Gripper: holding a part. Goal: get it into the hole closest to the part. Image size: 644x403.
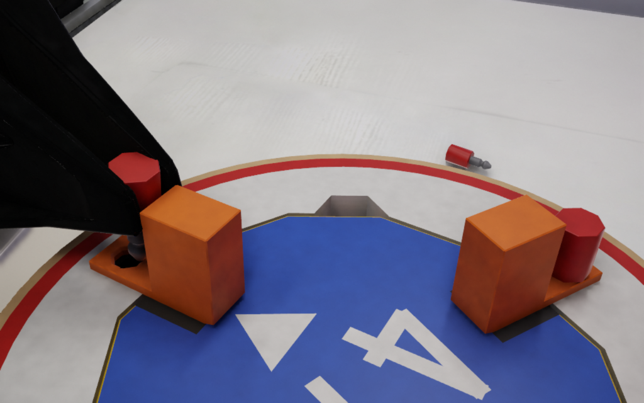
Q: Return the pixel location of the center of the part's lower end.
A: (140, 258)
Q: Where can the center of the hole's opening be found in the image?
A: (128, 256)
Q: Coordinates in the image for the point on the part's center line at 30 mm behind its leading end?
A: (134, 171)
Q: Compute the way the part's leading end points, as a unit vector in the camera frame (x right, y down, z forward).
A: [-0.11, 0.76, 0.64]
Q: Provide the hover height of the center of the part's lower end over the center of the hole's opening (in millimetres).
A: 1.4 mm
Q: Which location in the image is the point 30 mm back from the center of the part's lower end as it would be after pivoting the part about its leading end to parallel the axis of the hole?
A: (124, 166)
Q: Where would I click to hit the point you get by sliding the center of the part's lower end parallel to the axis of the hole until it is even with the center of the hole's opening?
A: (141, 262)
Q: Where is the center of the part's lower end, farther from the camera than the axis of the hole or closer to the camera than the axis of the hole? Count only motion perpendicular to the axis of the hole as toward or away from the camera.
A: closer
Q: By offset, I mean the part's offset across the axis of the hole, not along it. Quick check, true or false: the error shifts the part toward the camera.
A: True
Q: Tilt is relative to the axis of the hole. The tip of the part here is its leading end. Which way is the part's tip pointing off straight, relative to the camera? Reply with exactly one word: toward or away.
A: away
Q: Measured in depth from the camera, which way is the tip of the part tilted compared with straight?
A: Away from the camera
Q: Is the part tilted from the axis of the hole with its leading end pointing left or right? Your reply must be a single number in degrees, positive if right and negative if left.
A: -4
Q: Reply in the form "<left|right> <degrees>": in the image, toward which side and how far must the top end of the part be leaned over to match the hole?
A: left 4
